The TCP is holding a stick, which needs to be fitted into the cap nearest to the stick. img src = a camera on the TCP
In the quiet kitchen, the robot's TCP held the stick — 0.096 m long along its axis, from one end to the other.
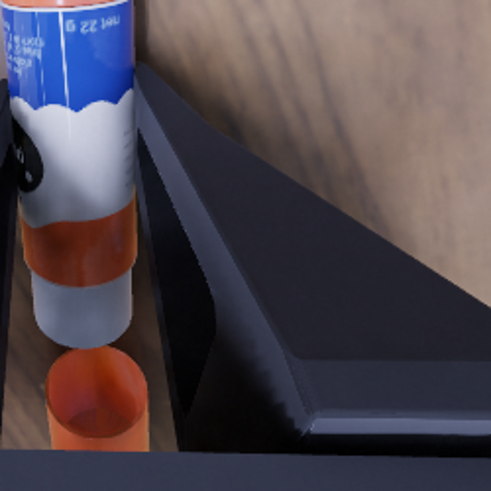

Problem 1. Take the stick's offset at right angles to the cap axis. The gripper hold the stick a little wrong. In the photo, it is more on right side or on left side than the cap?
Left side
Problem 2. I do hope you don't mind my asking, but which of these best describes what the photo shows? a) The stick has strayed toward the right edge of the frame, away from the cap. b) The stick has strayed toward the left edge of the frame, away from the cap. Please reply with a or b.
b
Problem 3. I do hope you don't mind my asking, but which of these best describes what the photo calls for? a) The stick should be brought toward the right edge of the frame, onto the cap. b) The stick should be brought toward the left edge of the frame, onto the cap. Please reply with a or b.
a
